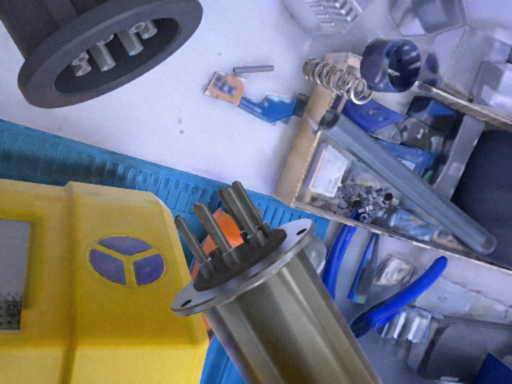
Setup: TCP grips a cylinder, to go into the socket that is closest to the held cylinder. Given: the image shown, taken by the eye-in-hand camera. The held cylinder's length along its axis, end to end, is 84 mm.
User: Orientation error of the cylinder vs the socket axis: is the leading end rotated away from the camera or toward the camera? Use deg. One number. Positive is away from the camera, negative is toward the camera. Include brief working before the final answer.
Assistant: If it were straight, the cylinder would be seen about 92° from end-on
It's seen about 92° from end-on
Its rear end leans 92 - 92 = 0°
Answer: 0
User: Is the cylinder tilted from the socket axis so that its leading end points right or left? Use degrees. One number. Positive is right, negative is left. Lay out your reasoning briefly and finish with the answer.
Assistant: Leading end at (204, 199)
30 mm back along its center line: (291, 343)
If it were straight, that would be at (290, 345)
The difference has a component of 1.9 px right
At about 5.65 px/mm, that's 1.9 / 5.65 = 0.3 mm
Its rear end leans asin(0.3 / 30) = 1° that way, so its leading end points left
Answer: -1
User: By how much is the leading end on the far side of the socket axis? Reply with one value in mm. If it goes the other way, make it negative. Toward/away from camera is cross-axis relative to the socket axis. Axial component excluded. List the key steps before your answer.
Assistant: Leading end at (204, 199), socket at (120, 59)
Gap along the axis ≈ 25.4 mm
Pushed straight in, it lands at (127, 70)
Its miss has a component of 13.2 px away from the camera
Scale that way ≈ 1.79 px/mm
Offset = 13.2 / 1.79 = 7.4 mm
Answer: 7.4
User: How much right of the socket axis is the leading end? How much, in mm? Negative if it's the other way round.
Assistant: 0.2
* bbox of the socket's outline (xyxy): [55, 19, 179, 95]
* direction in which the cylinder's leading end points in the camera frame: [-0.51, -0.86, -0.08]
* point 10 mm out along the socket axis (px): (153, 116)
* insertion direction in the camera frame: [-0.50, -0.86, -0.07]
